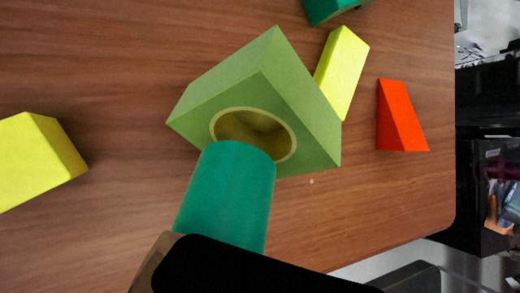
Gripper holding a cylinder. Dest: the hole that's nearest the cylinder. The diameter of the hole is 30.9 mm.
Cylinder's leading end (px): [238, 163]
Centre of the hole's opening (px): [252, 139]
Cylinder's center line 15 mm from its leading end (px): [228, 198]
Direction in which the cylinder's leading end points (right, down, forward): [0.18, -0.78, 0.60]
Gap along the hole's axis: 7.8 mm
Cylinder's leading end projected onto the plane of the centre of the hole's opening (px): [243, 147]
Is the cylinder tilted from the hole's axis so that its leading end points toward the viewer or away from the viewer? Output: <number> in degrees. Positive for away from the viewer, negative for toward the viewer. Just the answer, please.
1
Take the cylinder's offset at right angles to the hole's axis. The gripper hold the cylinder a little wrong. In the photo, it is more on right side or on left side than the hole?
Left side
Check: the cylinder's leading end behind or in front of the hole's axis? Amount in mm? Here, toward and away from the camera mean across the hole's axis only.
7.1 mm behind
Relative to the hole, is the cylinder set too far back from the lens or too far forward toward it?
Too far back from the lens, 7.1 mm.
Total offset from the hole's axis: 7.4 mm
